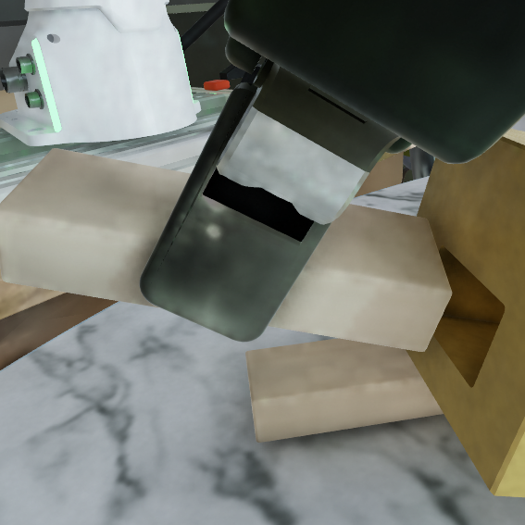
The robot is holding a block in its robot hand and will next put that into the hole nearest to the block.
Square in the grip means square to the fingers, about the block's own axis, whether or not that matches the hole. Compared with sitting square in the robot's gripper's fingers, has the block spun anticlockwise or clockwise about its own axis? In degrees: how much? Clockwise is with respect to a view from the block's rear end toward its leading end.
Clockwise, 11.0°

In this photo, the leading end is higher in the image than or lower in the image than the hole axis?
Higher

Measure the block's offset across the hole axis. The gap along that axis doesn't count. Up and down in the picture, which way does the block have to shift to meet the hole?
Down

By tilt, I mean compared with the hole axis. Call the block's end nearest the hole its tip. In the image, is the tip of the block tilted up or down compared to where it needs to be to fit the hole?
down

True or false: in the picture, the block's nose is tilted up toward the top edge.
False

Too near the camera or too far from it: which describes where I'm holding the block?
Too far from it.

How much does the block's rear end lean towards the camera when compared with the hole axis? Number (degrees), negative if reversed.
-7.5

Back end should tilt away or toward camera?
toward

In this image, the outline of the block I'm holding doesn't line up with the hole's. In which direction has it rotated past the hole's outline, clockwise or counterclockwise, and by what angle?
Clockwise, 12.9°.

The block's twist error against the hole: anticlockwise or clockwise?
The twist error is clockwise.
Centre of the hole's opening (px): (455, 310)
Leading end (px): (427, 282)
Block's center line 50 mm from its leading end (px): (168, 235)
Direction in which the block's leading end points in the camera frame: [0.98, 0.18, 0.08]
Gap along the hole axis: 2.8 mm
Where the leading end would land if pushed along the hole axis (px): (440, 283)
